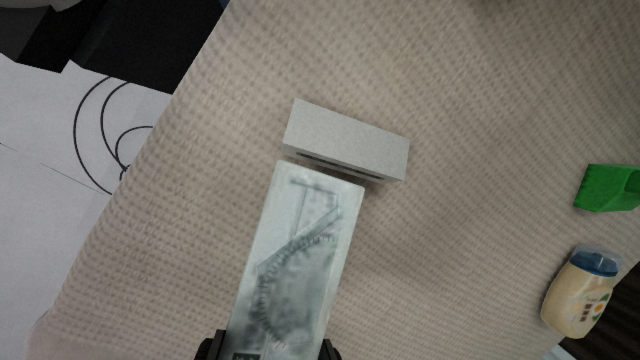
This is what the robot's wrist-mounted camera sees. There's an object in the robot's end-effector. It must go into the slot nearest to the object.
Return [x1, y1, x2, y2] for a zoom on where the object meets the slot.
[50, 10, 400, 360]
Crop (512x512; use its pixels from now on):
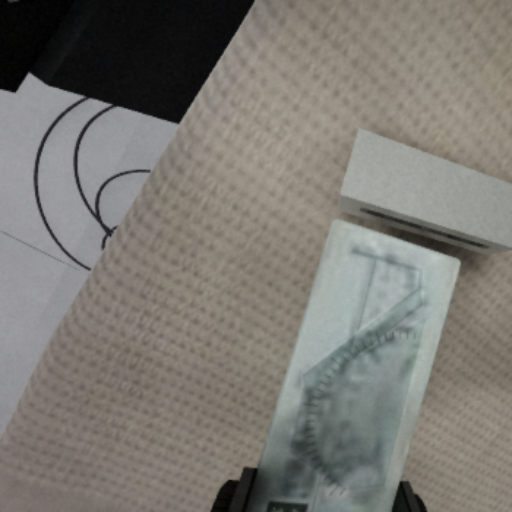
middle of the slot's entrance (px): (427,229)
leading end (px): (400,239)
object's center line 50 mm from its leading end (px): (375,325)
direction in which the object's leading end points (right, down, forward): [0.29, -0.95, 0.08]
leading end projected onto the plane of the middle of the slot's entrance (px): (406,216)

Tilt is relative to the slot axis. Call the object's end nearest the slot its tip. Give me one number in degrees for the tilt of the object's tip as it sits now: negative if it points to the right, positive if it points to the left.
-4°

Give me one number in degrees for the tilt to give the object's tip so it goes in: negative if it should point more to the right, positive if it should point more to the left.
+4°

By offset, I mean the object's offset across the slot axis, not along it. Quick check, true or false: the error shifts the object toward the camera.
True

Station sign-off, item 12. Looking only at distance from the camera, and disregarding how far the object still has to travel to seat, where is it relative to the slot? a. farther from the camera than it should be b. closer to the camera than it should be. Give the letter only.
b

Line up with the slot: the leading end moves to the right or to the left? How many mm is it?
right, 14.2 mm

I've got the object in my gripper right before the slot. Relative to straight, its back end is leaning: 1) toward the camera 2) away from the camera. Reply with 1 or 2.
2

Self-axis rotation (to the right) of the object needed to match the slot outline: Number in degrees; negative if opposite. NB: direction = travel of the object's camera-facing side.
-2
